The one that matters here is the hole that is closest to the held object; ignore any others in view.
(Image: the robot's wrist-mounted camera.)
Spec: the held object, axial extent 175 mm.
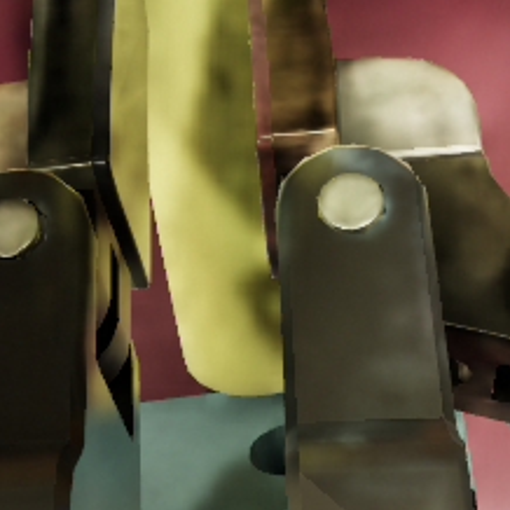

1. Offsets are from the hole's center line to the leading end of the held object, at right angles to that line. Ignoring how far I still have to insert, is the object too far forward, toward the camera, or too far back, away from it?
It's too far back.
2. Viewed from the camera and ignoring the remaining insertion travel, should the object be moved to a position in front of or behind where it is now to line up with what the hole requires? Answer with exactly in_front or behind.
in_front
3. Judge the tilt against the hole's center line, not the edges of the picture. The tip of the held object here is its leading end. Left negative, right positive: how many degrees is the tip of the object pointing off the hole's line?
-4°
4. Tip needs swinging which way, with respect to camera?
Away from the camera.
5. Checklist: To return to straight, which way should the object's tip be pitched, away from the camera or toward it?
The tip should be pitched 3° away from the camera.
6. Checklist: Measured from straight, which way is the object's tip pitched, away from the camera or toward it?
The tip is pitched 3° toward the camera.
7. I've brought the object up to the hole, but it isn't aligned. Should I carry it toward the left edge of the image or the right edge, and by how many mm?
The right edge, 6.3 mm
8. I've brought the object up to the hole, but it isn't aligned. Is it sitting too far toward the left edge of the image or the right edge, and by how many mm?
The left edge, 6.3 mm
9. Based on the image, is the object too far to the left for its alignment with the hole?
Yes
